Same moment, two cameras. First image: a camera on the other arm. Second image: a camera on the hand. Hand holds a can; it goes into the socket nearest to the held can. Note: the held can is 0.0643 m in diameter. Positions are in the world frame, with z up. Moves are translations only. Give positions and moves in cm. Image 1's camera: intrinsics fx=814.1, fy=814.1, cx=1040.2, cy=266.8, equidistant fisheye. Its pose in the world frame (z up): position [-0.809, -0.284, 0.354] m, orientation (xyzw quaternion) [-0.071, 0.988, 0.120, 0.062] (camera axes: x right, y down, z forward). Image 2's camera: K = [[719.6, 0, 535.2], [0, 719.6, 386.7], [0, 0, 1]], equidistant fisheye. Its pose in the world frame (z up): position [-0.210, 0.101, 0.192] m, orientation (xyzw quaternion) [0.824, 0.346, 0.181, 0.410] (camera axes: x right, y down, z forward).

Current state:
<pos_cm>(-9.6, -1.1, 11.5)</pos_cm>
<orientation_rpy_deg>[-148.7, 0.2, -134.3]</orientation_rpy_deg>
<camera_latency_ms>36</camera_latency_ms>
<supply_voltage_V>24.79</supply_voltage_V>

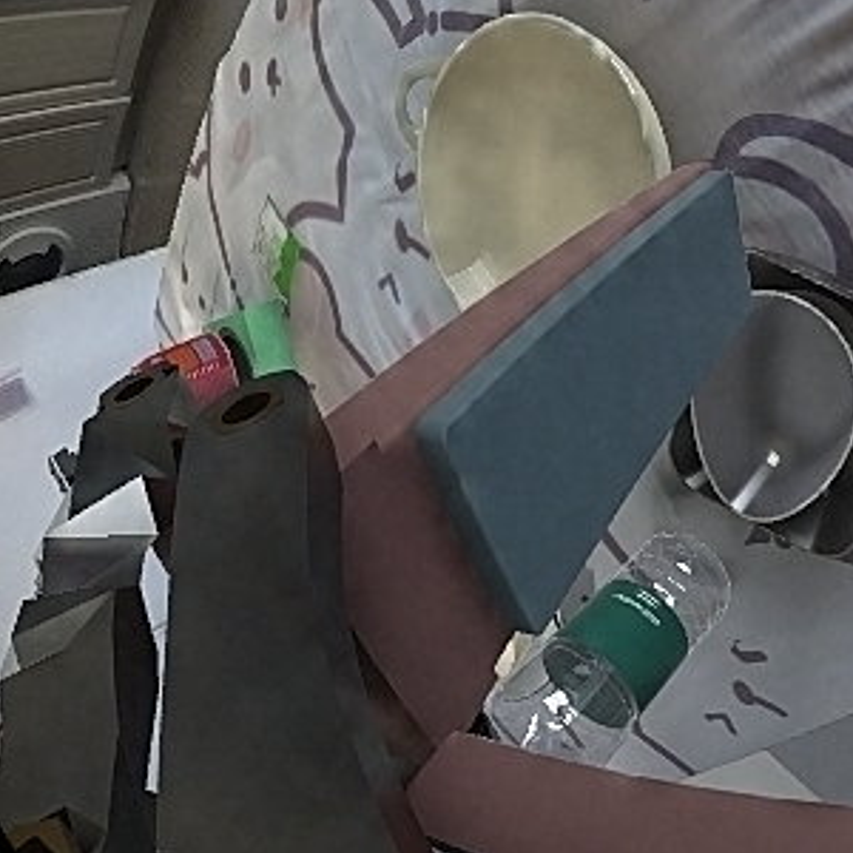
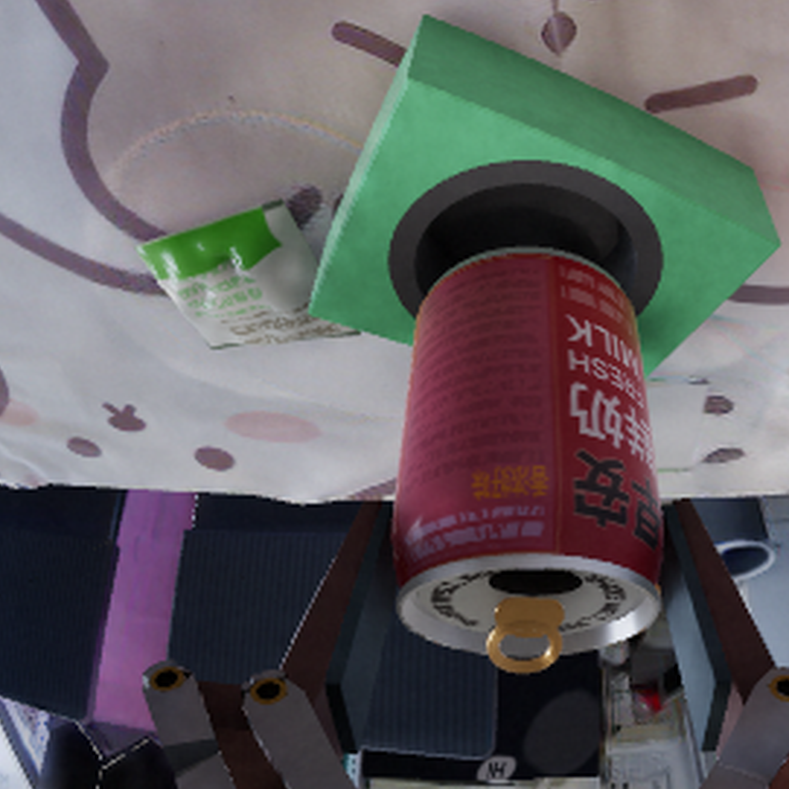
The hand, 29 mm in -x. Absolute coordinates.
(-12.5, -1.1, 11.5)
